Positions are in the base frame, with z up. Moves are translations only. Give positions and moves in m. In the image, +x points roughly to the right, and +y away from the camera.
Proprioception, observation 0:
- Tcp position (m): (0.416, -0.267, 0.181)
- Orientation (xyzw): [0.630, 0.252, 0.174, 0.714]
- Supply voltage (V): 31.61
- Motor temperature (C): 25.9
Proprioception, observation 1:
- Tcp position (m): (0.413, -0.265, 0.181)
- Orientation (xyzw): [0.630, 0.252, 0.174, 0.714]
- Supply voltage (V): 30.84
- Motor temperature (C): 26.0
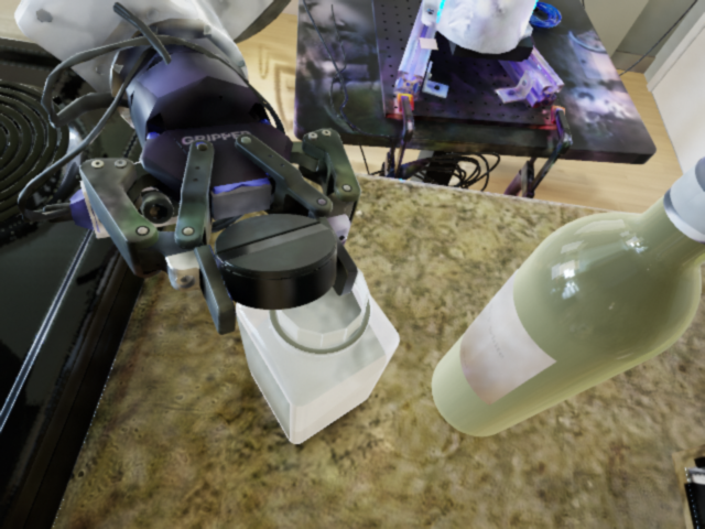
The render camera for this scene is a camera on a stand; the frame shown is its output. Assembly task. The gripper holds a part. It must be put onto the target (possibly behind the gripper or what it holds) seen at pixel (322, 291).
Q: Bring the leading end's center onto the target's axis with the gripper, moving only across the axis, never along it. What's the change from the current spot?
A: (0.022, 0.004, 0.000)
